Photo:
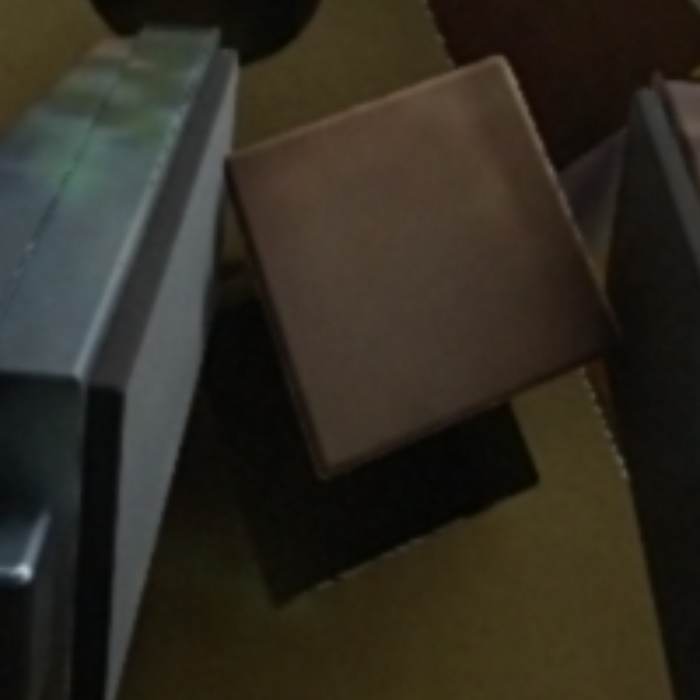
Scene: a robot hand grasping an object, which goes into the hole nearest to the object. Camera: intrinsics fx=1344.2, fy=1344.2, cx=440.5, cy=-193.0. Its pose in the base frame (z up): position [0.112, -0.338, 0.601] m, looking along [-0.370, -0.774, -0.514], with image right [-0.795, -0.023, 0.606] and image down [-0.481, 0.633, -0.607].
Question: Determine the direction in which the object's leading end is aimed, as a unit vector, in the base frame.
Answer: [-0.47, -0.40, -0.78]

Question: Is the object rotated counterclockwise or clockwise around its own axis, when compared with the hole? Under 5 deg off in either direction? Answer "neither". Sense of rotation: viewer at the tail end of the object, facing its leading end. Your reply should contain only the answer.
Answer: neither

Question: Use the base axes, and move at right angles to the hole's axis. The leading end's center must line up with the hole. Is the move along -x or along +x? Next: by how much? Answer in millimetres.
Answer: +x, 0.5 mm

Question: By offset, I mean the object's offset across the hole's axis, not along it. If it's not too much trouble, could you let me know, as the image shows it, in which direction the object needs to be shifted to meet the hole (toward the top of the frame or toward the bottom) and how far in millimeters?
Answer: Toward the bottom of the frame, 6.3 mm

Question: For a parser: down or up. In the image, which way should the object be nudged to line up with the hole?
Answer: down

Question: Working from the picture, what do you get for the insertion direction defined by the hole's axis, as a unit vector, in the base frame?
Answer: [-0.30, -0.25, -0.92]

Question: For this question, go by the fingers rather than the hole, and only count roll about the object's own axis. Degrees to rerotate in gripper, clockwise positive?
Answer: +26°

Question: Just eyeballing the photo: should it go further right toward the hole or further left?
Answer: It should go further left.

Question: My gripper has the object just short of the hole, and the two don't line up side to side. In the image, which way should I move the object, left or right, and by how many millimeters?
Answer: Left, 1.8 mm

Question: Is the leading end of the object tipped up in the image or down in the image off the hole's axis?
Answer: Up

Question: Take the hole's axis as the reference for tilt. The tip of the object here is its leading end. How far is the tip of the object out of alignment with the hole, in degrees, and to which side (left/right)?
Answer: 13 degrees, right

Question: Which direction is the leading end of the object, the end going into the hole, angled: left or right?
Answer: right
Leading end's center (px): (400, 291)
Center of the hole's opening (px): (360, 390)
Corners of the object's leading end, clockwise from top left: (232, 213), (471, 122), (572, 371), (319, 482)
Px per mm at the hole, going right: 13.1
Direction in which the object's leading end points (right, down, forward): [-0.09, 0.45, 0.89]
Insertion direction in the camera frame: [-0.32, 0.54, 0.78]
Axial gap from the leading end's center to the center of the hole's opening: 3.9 mm
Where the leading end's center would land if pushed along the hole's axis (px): (385, 304)
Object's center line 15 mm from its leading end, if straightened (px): (466, 231)
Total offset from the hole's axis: 6.5 mm
